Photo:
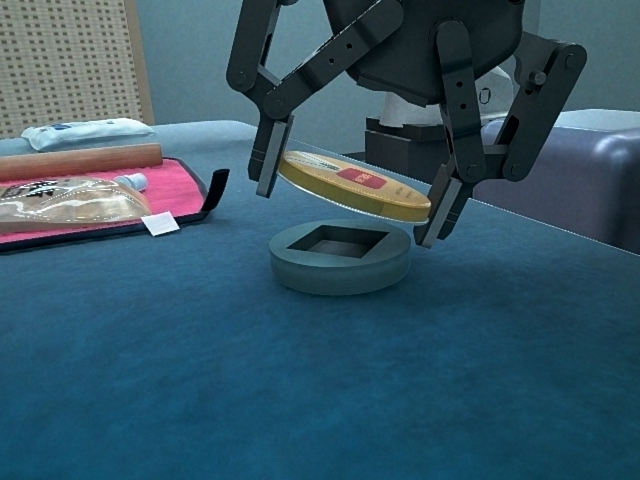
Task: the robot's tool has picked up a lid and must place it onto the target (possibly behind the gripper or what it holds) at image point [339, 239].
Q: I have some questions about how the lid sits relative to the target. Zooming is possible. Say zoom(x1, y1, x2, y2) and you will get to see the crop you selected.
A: zoom(230, 90, 540, 400)
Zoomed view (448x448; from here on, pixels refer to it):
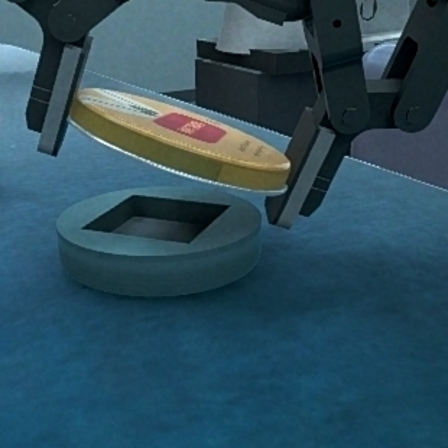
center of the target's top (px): [158, 216]
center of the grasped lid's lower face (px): [176, 150]
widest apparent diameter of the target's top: 207 px
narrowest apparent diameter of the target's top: 69 px
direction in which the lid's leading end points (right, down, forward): [-0.31, 0.91, 0.29]
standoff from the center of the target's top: 27 mm
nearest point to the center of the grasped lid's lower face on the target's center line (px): [155, 144]
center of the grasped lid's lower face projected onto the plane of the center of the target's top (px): [178, 224]
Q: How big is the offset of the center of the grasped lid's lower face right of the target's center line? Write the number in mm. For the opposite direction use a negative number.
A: 7
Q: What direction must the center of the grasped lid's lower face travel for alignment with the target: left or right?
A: left
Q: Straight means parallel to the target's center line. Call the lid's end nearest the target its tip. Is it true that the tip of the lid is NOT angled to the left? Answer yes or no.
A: no
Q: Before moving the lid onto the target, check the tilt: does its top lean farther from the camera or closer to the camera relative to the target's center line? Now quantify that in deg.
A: 3° farther
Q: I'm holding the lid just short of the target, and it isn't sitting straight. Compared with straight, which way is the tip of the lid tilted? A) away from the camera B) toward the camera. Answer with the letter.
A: B
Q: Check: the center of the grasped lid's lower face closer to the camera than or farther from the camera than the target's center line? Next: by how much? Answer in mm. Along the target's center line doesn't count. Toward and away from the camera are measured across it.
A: 9 mm closer
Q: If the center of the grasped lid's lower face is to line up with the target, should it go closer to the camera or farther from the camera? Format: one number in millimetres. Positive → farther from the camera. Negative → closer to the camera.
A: 9
